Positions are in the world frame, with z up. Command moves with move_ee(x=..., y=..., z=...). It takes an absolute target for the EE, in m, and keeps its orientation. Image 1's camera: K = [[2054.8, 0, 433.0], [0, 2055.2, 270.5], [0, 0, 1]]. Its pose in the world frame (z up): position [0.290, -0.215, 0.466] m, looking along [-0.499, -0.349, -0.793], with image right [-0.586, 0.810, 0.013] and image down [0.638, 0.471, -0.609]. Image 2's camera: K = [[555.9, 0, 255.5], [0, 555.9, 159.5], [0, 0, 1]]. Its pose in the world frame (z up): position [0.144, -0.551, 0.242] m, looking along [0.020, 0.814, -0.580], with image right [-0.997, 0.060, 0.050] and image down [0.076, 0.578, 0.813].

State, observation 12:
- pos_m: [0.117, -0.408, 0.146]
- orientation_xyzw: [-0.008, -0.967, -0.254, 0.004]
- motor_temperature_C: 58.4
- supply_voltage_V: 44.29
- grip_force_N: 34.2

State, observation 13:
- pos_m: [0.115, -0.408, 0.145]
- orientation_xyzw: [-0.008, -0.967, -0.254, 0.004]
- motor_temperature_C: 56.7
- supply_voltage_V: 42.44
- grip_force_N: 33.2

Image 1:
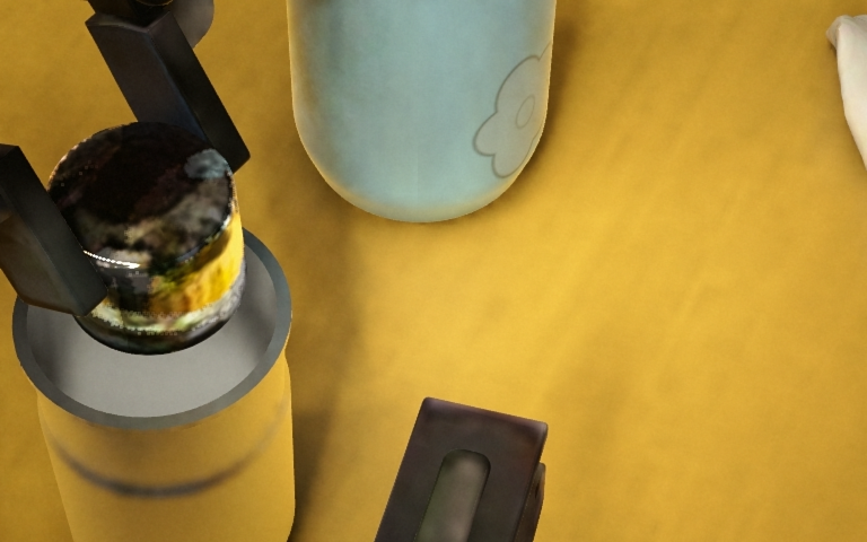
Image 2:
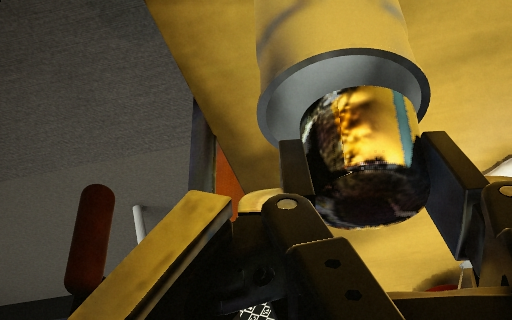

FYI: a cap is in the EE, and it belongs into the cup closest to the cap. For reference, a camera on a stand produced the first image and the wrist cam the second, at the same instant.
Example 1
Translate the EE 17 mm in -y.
move_ee(x=0.115, y=-0.425, z=0.145)
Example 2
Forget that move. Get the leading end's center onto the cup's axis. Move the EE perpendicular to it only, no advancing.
move_ee(x=0.119, y=-0.407, z=0.145)
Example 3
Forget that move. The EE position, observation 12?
[0.117, -0.408, 0.146]
